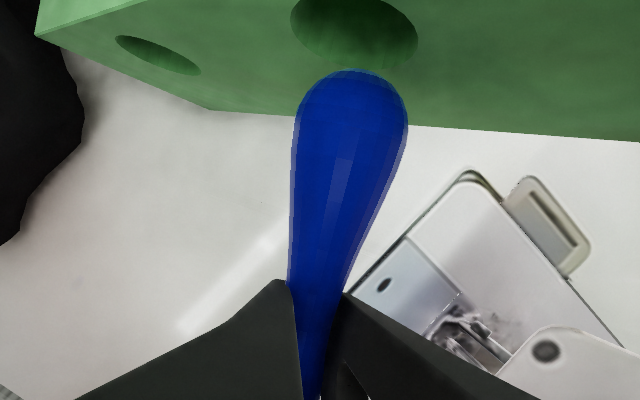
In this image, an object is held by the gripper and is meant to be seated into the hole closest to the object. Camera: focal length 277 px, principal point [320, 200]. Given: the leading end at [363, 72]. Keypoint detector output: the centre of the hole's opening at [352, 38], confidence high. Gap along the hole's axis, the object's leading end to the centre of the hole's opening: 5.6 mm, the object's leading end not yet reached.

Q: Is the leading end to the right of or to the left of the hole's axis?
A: right

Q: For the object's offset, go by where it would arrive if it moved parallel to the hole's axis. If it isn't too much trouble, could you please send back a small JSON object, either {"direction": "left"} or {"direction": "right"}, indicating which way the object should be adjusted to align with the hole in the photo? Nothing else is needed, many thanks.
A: {"direction": "left"}

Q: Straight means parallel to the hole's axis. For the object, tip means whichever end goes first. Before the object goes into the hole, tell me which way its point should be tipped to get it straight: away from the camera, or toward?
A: Away

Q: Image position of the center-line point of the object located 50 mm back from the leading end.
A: [305, 318]

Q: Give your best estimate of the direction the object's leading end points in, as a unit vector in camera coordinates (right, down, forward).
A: [0.22, -0.97, -0.14]

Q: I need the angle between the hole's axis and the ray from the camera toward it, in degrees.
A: 62°

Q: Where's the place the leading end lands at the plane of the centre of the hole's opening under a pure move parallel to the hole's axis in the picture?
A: [370, 42]
